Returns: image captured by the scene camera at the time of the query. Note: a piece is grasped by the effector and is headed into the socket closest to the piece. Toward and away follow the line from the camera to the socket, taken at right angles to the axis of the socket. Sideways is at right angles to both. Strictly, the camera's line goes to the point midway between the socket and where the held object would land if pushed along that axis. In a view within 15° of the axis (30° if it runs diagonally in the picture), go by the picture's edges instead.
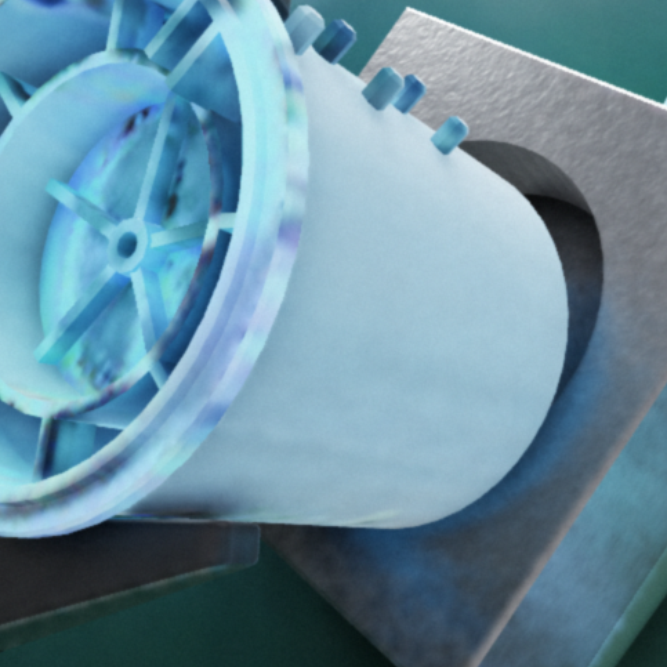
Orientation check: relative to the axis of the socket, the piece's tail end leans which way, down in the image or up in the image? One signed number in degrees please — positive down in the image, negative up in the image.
10
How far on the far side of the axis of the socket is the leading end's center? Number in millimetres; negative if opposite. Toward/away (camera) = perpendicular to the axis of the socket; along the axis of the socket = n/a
-4.8
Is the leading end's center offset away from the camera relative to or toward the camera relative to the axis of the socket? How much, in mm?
toward, 4.8 mm
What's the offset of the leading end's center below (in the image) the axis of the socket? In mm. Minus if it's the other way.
6.3
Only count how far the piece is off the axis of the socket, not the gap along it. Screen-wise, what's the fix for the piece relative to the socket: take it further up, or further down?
Take it further up on the screen.
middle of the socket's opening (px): (428, 303)
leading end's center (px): (399, 338)
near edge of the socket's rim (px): (558, 397)
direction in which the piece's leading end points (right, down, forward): [0.45, 0.17, 0.87]
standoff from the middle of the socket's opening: 6.0 mm
